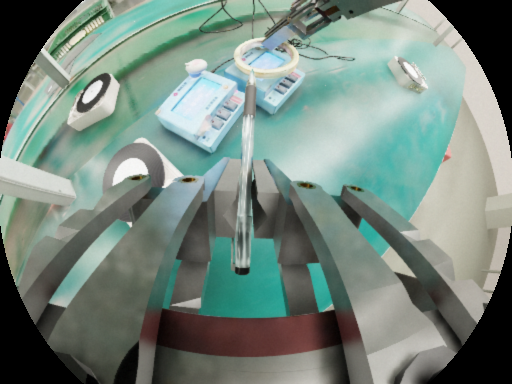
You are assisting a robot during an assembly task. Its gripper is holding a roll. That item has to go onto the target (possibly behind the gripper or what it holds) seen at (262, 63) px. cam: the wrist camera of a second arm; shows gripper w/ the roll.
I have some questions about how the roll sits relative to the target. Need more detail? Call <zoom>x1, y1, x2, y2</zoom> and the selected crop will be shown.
<zoom>210, 20, 340, 150</zoom>
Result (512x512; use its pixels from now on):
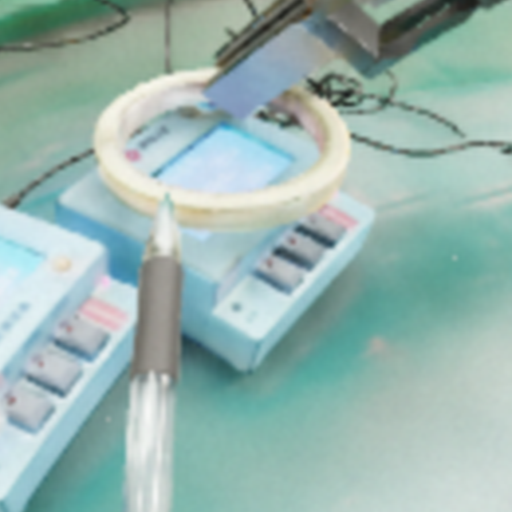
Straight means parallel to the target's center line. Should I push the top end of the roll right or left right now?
Right
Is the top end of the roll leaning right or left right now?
Left
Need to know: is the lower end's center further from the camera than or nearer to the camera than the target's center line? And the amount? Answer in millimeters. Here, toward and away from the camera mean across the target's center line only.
Unclear from this view: probably between 6 mm nearer and 6 mm further. A closer look or another angle would help.
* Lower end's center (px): (221,152)
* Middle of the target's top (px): (208,172)
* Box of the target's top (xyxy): [52, 92, 346, 283]
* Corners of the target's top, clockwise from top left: (52,200), (200,92), (346,161), (217,283)
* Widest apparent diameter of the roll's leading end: 247 px
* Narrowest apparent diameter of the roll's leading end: 143 px
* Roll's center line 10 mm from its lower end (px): (221,133)
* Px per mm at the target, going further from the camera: 1.5
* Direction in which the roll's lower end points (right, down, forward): [0.04, 0.15, 0.99]
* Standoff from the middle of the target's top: 14 mm
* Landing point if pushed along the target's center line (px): (217,178)
